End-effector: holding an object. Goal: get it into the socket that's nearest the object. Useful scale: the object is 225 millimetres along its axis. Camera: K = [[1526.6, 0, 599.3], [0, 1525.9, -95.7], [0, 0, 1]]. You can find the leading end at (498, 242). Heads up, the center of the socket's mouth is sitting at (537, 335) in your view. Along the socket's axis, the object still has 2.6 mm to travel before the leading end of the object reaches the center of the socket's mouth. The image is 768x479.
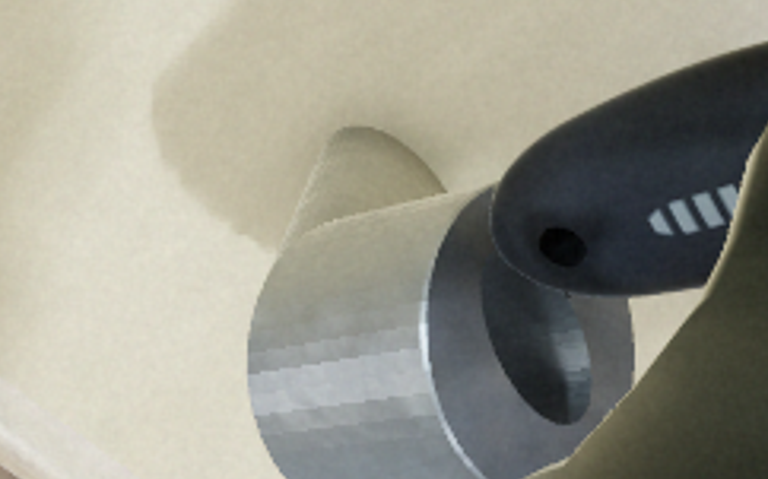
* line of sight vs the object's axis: 56 deg
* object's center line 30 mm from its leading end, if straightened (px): (667, 207)
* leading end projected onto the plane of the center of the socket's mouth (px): (485, 245)
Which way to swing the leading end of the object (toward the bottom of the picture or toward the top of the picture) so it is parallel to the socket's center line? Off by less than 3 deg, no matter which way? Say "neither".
up
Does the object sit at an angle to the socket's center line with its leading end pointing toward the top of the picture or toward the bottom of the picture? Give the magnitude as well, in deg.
down, 5 deg
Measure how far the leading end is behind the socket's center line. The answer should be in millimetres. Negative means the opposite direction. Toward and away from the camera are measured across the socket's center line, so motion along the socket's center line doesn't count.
-7.9
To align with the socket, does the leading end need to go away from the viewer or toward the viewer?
away
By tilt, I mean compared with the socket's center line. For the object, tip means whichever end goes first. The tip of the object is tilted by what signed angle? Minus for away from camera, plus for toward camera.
+8°
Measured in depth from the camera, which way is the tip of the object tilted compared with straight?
Toward the camera
